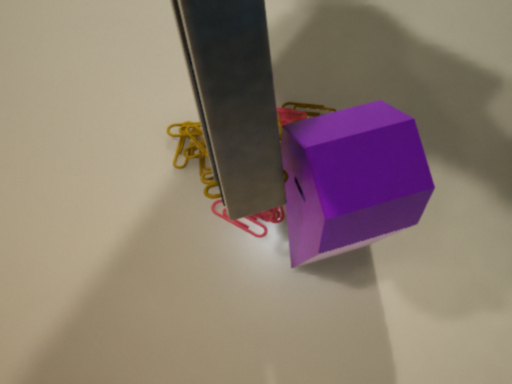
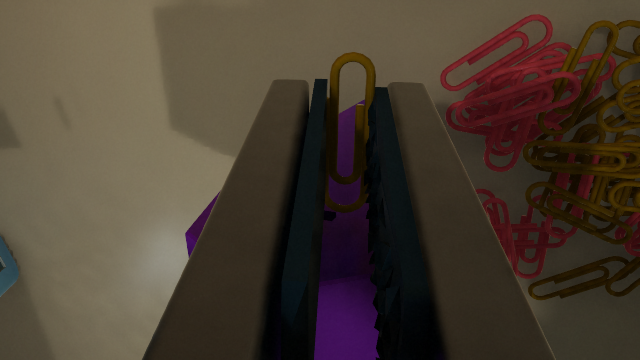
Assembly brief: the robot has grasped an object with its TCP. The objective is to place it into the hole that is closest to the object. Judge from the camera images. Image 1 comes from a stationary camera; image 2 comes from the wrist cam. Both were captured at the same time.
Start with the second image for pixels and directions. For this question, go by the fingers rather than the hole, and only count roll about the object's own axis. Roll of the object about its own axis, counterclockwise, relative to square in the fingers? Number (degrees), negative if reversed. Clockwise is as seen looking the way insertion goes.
-2
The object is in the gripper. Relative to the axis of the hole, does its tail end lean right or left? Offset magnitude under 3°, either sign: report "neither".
neither
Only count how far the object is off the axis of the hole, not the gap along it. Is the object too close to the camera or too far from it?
Too close
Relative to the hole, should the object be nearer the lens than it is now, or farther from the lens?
Farther
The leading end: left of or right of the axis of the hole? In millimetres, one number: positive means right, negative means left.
6
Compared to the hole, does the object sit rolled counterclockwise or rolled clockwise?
counterclockwise
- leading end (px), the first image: [287, 173]
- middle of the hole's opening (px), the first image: [299, 189]
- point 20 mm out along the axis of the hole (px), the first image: [243, 205]
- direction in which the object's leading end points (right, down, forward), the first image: [0.95, -0.24, 0.18]
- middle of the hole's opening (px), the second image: [309, 212]
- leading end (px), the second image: [343, 212]
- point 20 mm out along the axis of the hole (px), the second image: [307, 112]
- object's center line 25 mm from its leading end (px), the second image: [348, 80]
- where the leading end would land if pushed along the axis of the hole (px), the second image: [343, 221]
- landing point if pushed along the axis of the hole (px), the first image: [293, 172]
